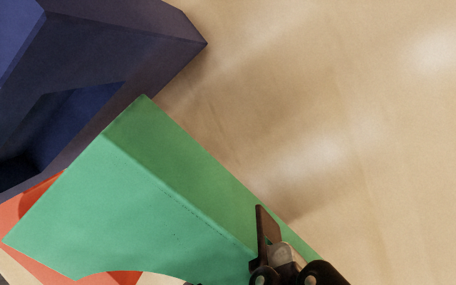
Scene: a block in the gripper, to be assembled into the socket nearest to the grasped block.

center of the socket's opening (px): (41, 146)
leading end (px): (72, 163)
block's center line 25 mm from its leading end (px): (121, 197)
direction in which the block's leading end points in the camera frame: [-0.67, -0.65, -0.35]
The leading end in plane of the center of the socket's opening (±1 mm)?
no
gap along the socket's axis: 0.0130 m
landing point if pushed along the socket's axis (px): (48, 140)
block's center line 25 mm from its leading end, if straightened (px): (114, 206)
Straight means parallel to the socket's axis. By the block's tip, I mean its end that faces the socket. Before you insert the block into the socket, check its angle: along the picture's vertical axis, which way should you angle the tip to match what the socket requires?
Up
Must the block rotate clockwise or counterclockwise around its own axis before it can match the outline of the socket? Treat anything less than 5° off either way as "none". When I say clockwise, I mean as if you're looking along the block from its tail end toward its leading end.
none
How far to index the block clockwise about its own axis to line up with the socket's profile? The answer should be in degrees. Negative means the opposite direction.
0
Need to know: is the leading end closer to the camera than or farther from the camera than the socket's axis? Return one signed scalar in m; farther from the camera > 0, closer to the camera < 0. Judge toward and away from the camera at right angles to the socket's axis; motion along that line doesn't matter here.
-0.0022
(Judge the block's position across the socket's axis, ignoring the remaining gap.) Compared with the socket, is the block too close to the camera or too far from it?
Too close
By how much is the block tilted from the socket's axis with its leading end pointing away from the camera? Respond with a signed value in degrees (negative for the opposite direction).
-8
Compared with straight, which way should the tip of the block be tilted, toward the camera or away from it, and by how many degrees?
Away from the camera, 8°
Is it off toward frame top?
Yes
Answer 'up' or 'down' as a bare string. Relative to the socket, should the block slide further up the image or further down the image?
down
